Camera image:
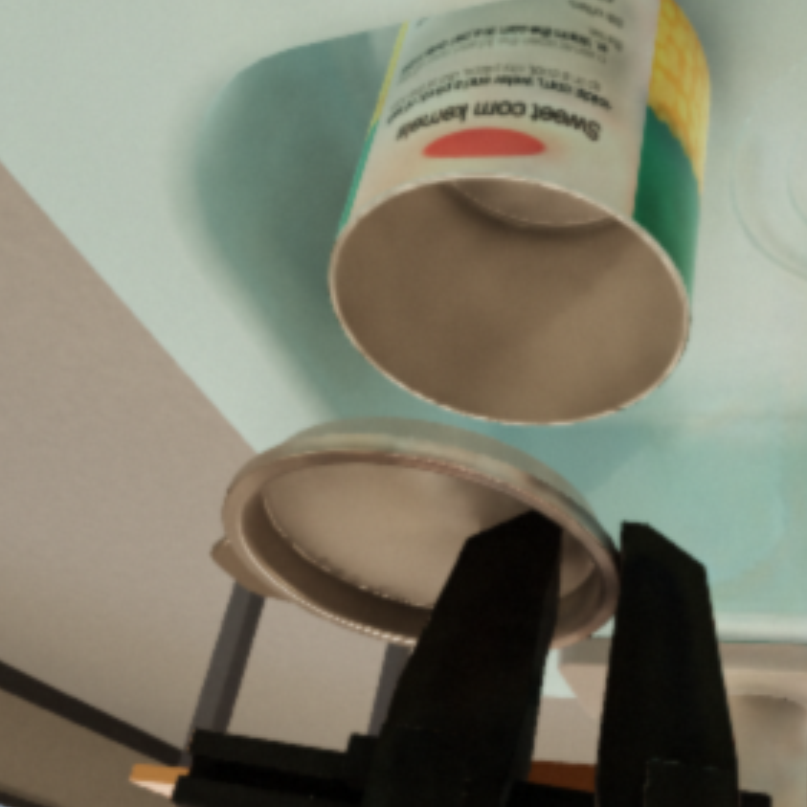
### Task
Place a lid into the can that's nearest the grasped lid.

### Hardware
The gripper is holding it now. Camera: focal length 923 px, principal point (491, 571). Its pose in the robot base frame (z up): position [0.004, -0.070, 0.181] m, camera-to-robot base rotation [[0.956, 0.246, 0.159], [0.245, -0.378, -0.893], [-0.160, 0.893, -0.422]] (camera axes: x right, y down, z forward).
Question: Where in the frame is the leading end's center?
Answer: (432, 523)

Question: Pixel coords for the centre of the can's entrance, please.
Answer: (506, 321)

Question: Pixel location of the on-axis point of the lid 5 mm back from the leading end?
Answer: (425, 550)

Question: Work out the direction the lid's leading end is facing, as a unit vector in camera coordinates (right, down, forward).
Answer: [0.17, -0.86, 0.47]

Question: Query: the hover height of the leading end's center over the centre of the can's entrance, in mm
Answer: 34.6 mm

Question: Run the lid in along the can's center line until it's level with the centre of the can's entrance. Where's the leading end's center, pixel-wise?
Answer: (468, 352)

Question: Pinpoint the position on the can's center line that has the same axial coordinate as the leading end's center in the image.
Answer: (470, 500)

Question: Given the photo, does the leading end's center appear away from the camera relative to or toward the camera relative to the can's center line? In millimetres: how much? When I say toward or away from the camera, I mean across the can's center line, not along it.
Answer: Away, 10.0 mm

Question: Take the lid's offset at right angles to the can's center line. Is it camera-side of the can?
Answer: No.

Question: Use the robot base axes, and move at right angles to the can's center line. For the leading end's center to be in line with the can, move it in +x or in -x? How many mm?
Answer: +x, 4.0 mm

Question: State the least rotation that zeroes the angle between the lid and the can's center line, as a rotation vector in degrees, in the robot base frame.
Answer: [3, 2, 0]

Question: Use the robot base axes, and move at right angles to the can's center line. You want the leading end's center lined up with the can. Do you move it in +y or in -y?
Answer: +y

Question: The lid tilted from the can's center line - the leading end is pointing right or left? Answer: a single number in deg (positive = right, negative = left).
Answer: 1

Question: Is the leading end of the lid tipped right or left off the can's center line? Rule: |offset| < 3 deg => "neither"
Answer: neither

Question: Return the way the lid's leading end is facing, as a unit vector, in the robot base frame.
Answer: [0.03, -0.05, -1.00]

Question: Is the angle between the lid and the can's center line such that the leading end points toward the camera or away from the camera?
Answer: Away

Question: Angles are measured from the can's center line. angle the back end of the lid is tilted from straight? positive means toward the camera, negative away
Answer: +3°

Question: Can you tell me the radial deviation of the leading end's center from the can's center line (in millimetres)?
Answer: 11.2 mm
